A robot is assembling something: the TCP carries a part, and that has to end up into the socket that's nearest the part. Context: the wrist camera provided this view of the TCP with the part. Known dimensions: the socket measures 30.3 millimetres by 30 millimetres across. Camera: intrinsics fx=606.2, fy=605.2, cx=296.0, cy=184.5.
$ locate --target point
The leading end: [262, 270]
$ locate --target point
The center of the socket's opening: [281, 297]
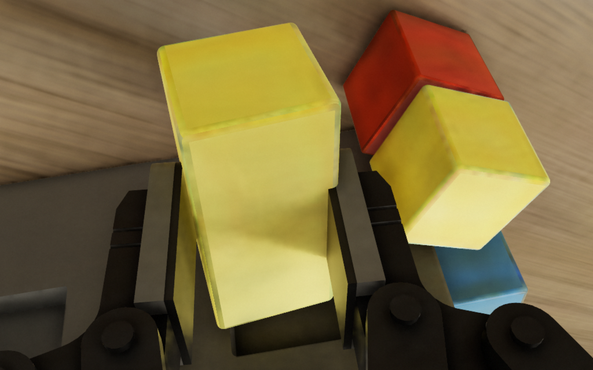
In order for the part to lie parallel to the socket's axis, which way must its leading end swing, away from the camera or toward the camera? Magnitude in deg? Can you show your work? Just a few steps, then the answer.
Leading end at [262, 270]
50 mm back along its center line: [248, 119]
If it were straight, that would be at [232, 140]
The difference has a component of 19.0 px away from the camera
At about 3.69 px/mm, that's 19.0 / 3.69 = 5.1 mm
Its rear end leans asin(5.1 / 50) = 6° that way, so its leading end points toward the camera
Answer: Away, 6°

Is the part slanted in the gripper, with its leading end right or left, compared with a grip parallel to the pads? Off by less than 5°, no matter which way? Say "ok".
ok

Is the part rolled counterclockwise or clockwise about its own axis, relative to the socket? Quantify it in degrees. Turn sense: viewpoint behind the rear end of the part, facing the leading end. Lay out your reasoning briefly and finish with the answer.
Across its leading end, its midline runs from [207, 285] to [316, 256]
Matched to the socket, that would run from [206, 277] to [318, 263]
So it's rolled about 9° counterclockwise
Answer: Counterclockwise, 9°

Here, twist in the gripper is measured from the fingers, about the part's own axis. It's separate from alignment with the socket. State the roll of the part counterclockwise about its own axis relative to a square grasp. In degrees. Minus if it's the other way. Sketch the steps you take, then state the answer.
Across its leading end, its midline runs from [207, 285] to [316, 256]
Square in the fingers, that would run from [206, 275] to [319, 265]
So it's rolled about 12° counterclockwise
Answer: 12

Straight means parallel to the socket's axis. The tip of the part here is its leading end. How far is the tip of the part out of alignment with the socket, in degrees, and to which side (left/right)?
4 degrees, left

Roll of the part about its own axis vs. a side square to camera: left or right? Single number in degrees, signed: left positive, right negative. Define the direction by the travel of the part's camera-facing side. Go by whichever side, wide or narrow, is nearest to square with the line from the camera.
-10
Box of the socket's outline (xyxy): [224, 243, 345, 357]
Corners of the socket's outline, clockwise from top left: [224, 260], [326, 243], [345, 338], [232, 357]
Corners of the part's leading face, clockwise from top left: [196, 243], [300, 217], [335, 301], [219, 333]
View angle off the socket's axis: 28°
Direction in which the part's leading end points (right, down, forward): [0.02, 0.70, 0.71]
